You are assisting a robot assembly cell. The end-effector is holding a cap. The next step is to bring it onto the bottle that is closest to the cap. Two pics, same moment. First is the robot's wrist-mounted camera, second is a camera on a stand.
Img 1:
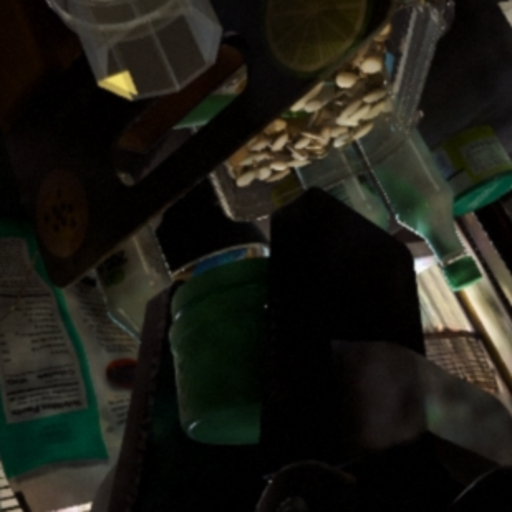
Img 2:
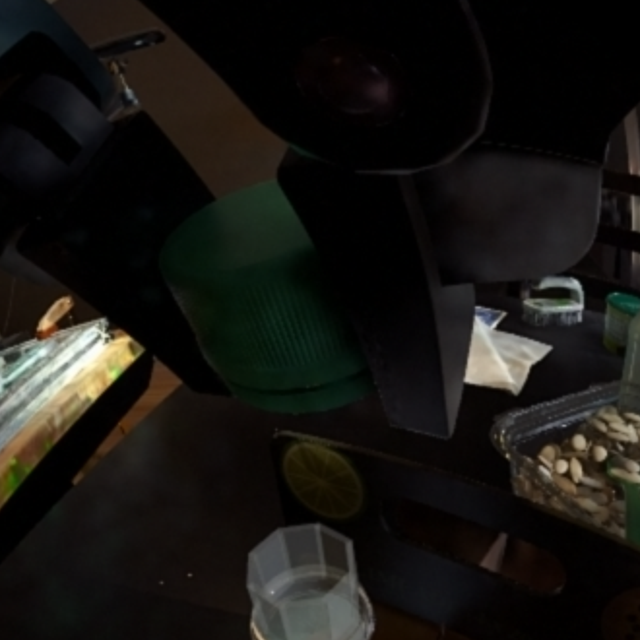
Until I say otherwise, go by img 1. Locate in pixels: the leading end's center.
(255, 295)
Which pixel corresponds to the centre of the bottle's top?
(160, 57)
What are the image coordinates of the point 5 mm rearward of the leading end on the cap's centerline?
(260, 326)
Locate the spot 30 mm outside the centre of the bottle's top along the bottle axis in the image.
(234, 224)
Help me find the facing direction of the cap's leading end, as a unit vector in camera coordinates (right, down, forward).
[-0.15, -0.87, 0.47]
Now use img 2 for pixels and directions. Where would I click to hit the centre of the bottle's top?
(300, 562)
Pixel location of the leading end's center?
(312, 343)
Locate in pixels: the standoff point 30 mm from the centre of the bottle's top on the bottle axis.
(267, 416)
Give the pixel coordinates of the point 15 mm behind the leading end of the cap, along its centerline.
(276, 244)
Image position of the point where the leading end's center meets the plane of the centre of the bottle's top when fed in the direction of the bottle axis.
(343, 551)
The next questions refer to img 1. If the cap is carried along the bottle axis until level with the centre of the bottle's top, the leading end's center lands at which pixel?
(165, 87)
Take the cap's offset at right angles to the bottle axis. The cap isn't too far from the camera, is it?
Yes, it is.
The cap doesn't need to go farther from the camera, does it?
No, it doesn't.
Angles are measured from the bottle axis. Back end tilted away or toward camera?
toward
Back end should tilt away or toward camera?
away
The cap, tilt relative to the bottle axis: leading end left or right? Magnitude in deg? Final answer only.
right, 13°
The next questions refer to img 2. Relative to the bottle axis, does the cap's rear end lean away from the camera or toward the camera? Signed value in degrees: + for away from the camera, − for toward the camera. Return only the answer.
-16
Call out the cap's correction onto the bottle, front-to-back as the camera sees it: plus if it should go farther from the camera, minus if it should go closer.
-1.2 mm
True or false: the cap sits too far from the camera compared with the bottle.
True
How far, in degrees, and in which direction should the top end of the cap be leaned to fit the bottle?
6° to the right
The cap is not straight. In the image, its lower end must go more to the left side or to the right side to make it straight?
left
